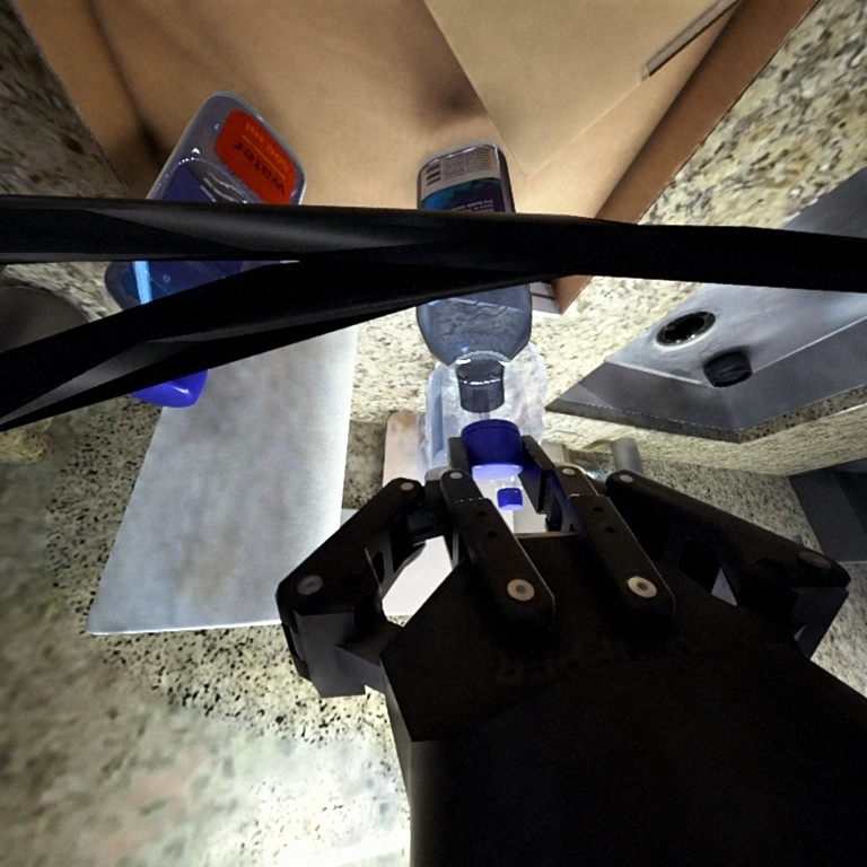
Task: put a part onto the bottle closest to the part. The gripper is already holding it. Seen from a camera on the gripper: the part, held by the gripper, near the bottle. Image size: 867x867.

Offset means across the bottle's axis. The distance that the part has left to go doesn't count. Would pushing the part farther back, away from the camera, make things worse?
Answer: Yes
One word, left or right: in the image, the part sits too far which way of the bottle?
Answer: right
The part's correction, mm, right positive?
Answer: -2.0 mm
